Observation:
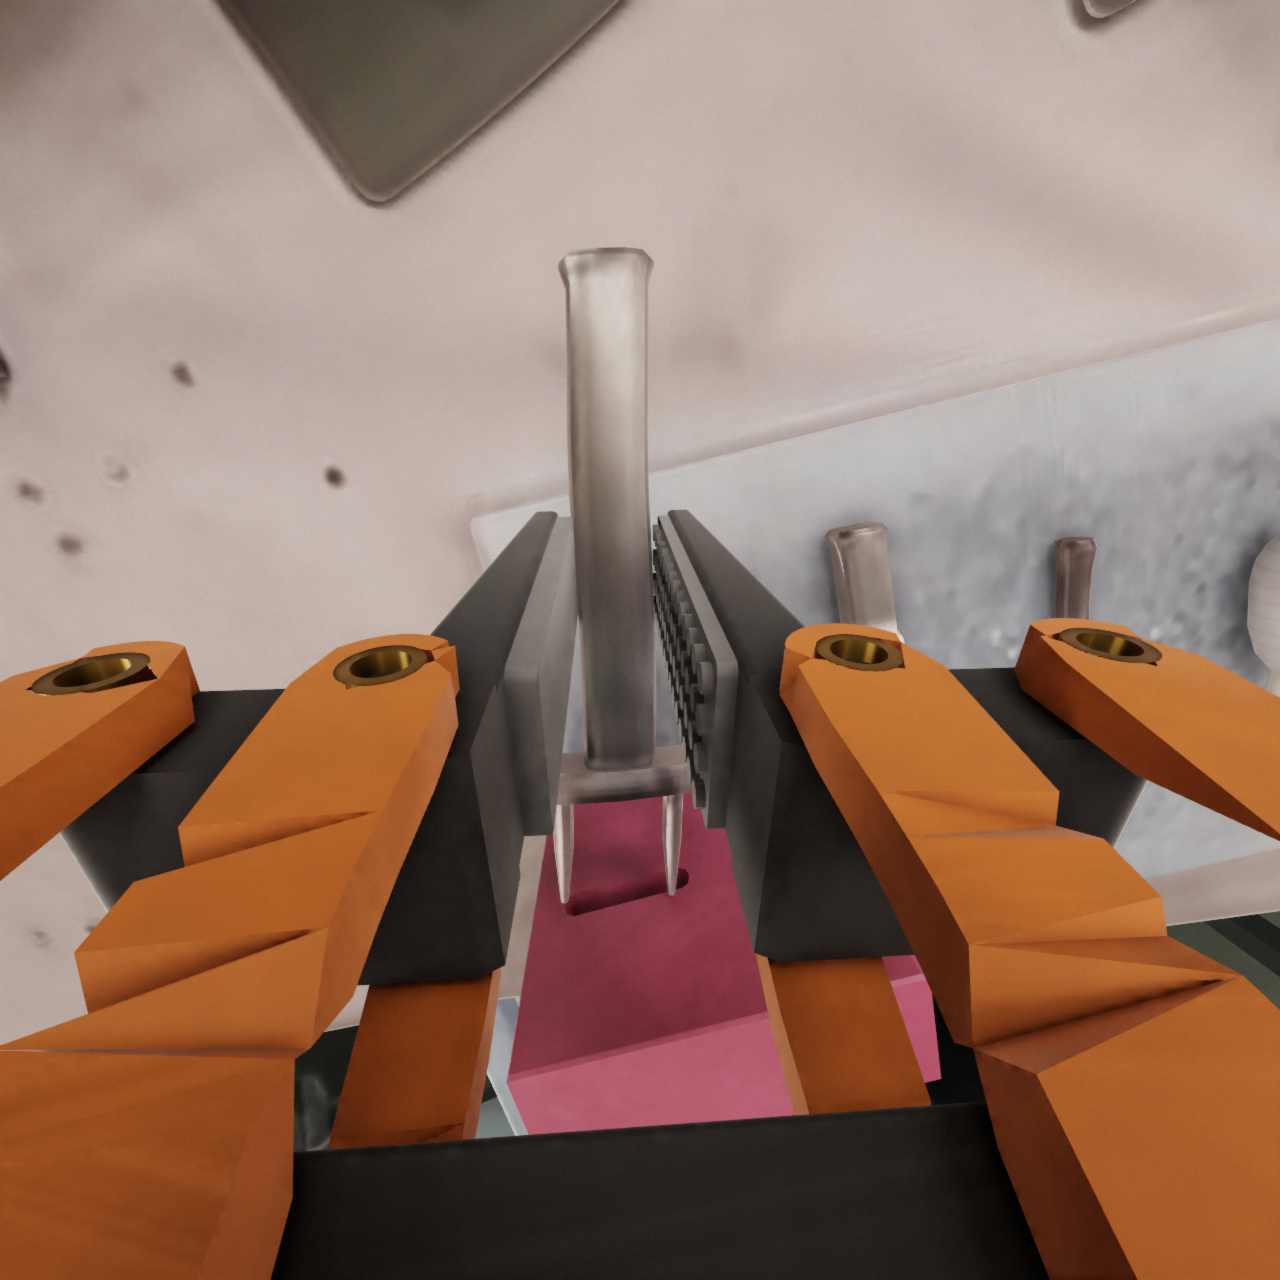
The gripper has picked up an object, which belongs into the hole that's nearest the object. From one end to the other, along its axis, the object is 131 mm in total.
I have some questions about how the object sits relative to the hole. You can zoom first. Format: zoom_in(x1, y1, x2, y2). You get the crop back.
zoom_in(190, 390, 770, 970)
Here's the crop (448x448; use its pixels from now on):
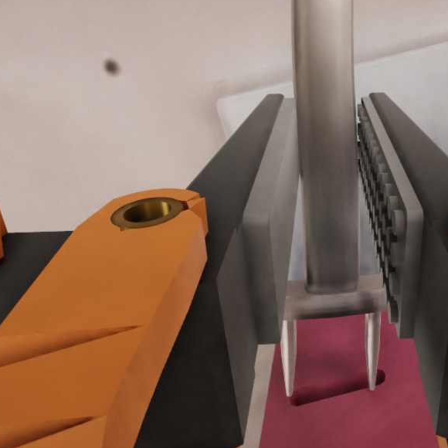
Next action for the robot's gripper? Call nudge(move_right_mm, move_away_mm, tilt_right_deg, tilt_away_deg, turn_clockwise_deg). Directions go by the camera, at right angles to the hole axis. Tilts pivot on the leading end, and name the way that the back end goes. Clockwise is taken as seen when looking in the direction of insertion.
nudge(2.3, 4.5, -13, -3, 0)
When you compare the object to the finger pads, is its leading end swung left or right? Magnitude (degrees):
0 degrees
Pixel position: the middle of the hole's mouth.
(337, 387)
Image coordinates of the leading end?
(330, 392)
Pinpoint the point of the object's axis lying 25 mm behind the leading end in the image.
(328, 314)
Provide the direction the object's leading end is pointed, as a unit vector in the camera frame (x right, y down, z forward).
[0.02, 0.98, 0.20]
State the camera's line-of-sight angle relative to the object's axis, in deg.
54
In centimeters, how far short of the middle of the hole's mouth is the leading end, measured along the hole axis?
0.30 cm
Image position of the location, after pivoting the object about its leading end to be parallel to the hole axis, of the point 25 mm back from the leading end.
(309, 320)
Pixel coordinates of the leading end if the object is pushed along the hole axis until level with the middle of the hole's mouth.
(333, 400)
